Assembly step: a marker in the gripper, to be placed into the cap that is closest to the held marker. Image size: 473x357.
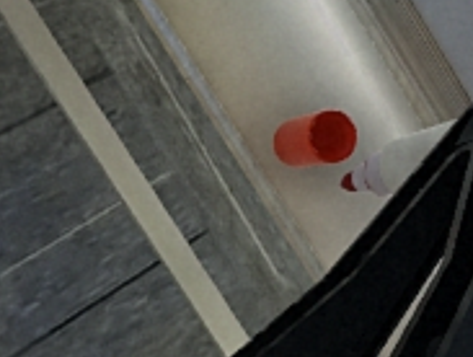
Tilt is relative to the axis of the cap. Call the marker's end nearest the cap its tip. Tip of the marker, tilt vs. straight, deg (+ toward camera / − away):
11°

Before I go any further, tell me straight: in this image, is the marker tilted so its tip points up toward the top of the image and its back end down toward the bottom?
No

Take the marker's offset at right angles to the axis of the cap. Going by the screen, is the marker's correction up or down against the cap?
The correction is up on the screen.

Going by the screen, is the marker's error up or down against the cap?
The error is down on the screen.

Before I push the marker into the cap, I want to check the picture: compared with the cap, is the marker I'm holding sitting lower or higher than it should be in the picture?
lower
